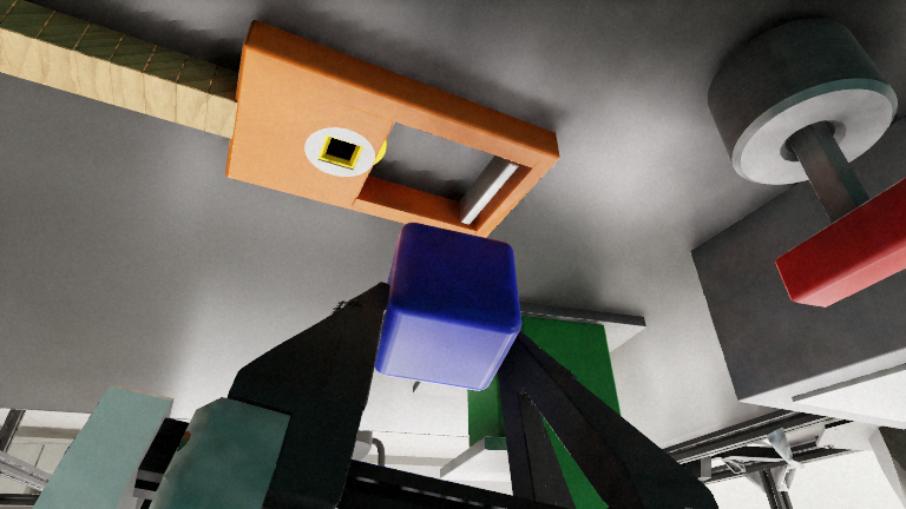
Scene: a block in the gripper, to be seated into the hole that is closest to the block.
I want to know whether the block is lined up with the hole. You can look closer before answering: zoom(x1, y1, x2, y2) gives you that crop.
zoom(260, 0, 670, 410)
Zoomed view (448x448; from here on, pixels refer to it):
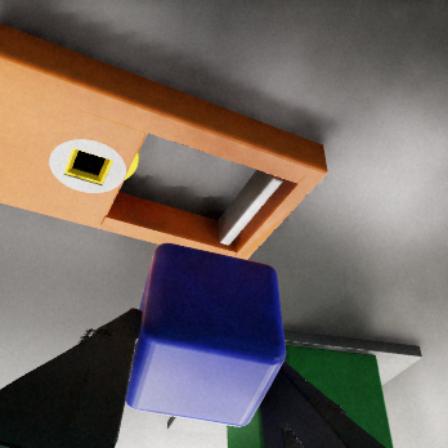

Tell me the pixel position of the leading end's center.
[204, 291]

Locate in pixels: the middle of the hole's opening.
[197, 200]

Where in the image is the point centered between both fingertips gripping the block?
[201, 339]

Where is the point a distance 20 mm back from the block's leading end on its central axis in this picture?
[203, 334]

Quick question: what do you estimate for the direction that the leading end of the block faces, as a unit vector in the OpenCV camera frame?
[0.01, -0.67, 0.74]

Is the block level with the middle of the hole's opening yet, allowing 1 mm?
no

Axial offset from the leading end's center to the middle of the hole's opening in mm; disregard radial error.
31.1 mm

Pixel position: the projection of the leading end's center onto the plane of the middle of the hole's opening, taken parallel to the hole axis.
[204, 220]

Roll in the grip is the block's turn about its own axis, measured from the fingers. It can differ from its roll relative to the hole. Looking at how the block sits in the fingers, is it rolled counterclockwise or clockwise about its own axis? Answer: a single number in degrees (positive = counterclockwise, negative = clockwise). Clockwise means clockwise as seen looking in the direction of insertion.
10

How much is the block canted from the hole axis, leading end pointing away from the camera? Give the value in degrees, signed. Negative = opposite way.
15

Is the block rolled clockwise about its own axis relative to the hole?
no

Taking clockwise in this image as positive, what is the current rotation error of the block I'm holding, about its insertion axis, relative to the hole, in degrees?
-10°

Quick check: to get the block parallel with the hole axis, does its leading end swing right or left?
left

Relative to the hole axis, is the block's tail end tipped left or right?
left

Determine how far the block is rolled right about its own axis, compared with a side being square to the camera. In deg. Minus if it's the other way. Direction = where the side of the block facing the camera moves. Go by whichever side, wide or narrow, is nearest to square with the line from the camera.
13

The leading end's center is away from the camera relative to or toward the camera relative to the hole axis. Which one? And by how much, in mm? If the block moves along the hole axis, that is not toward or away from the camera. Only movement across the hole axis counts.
away, 11.1 mm

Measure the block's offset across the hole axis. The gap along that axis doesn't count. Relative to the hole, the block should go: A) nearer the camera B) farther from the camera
A
